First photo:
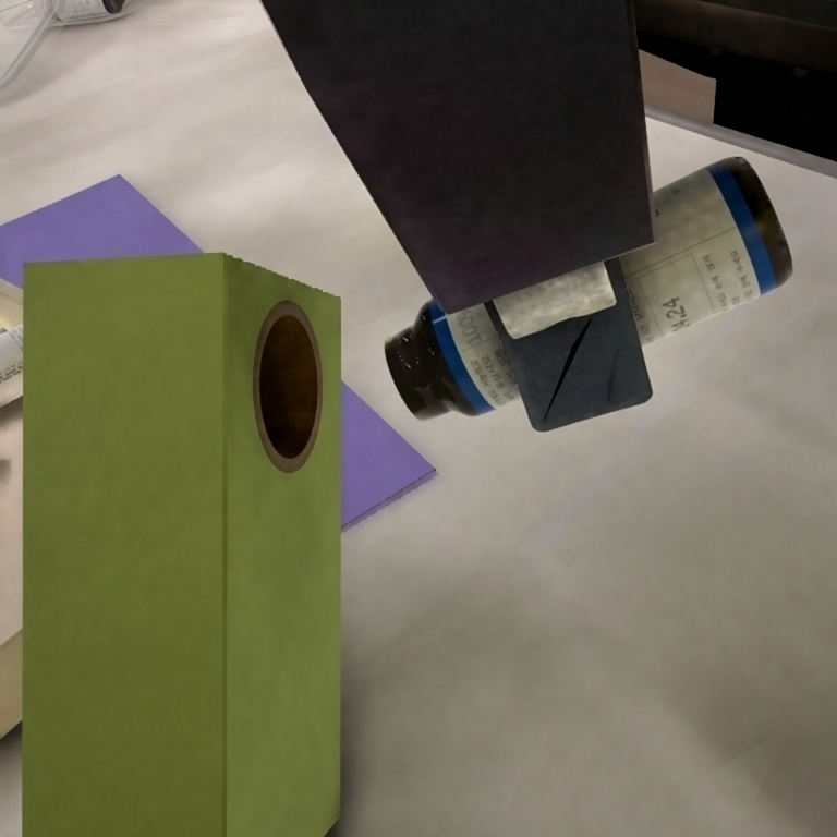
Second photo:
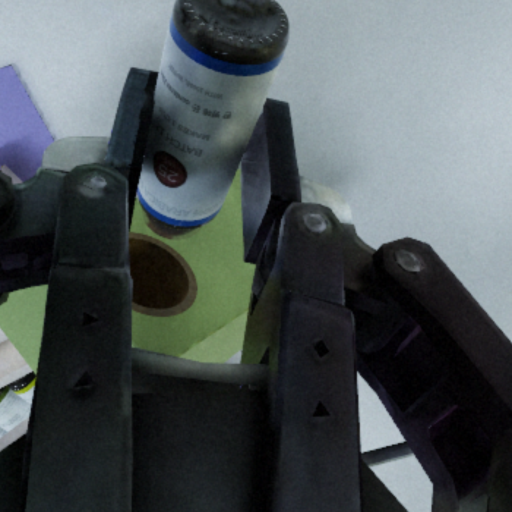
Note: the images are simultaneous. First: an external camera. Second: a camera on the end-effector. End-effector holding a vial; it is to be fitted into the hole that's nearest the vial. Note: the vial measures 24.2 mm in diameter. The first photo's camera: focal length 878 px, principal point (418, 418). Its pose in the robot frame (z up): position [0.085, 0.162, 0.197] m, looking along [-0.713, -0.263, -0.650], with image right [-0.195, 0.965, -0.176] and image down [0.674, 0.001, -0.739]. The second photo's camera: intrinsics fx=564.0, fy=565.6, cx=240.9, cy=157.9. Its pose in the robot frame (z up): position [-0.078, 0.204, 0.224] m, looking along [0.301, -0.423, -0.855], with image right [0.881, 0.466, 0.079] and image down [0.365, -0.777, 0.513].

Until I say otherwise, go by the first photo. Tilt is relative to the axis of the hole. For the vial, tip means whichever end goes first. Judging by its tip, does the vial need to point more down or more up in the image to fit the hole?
up
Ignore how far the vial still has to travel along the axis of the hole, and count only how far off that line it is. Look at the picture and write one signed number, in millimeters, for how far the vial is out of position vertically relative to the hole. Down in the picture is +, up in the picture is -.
-1.3 mm
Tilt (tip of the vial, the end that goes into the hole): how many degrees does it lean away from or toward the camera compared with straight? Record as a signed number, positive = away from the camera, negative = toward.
2°
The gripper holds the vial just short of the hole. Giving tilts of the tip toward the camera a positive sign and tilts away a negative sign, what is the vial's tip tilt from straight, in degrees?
-2°
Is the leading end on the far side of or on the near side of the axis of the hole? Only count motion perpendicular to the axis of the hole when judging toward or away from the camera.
far side
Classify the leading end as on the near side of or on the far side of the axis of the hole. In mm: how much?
1.1 mm to the far side
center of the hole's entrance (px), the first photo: (291, 386)
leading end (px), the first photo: (407, 379)
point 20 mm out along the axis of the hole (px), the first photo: (386, 386)
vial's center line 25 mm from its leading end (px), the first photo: (525, 325)
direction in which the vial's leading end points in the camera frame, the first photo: [-0.88, 0.38, 0.29]
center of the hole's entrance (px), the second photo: (146, 271)
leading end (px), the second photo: (173, 212)
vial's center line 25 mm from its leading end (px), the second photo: (191, 156)
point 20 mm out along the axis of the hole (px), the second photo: (173, 223)
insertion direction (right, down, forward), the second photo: [-0.47, 0.78, 0.42]
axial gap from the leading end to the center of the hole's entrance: 23.9 mm
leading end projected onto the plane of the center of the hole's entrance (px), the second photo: (141, 270)
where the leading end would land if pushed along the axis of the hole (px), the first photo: (293, 380)
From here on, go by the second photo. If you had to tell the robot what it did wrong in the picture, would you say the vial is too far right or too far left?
I'd say it's too far left.
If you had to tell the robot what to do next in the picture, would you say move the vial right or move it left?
I'd say move it right.
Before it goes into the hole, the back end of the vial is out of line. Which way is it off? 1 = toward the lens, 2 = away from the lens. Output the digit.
1
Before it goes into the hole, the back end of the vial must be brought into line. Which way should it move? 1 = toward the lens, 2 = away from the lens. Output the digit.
2
